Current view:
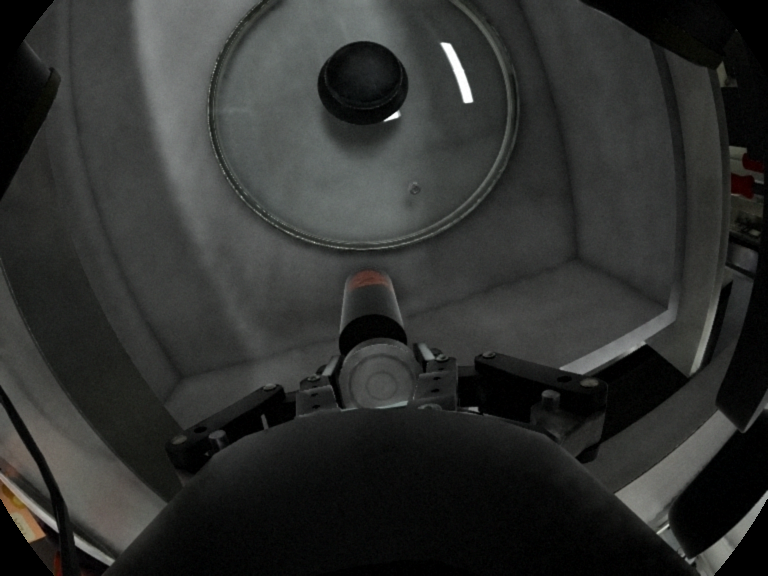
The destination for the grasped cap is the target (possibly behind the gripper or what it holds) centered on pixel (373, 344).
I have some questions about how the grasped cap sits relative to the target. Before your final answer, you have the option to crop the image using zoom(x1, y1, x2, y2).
zoom(310, 290, 460, 440)
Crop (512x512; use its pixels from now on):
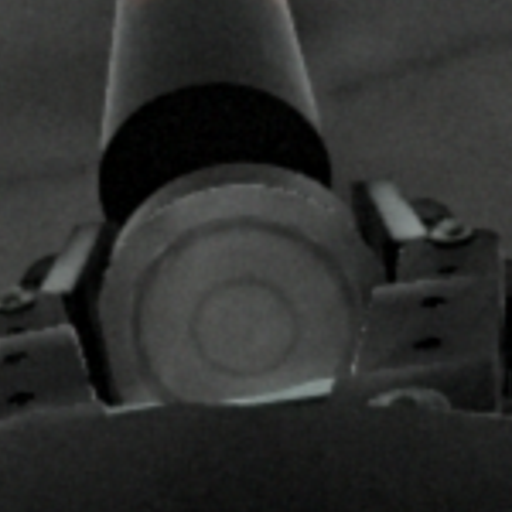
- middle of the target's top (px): (215, 187)
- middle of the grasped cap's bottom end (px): (243, 295)
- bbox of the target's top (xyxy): [97, 82, 331, 279]
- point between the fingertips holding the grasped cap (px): (242, 257)
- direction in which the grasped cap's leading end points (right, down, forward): [-0.02, -0.07, 1.00]
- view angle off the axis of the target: 33.0°
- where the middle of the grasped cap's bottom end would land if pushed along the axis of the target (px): (231, 187)
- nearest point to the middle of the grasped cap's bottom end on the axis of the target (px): (224, 295)

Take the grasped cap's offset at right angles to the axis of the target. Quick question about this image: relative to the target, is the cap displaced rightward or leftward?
It's displaced rightward.

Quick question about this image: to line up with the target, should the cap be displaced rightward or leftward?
It should be displaced leftward.

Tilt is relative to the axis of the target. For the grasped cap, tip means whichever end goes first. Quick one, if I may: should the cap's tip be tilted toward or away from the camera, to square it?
Toward

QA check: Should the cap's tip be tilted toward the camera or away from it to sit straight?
The tip should be tilted 18.5° toward the camera.

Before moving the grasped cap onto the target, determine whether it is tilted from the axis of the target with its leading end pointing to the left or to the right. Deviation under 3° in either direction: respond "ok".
ok
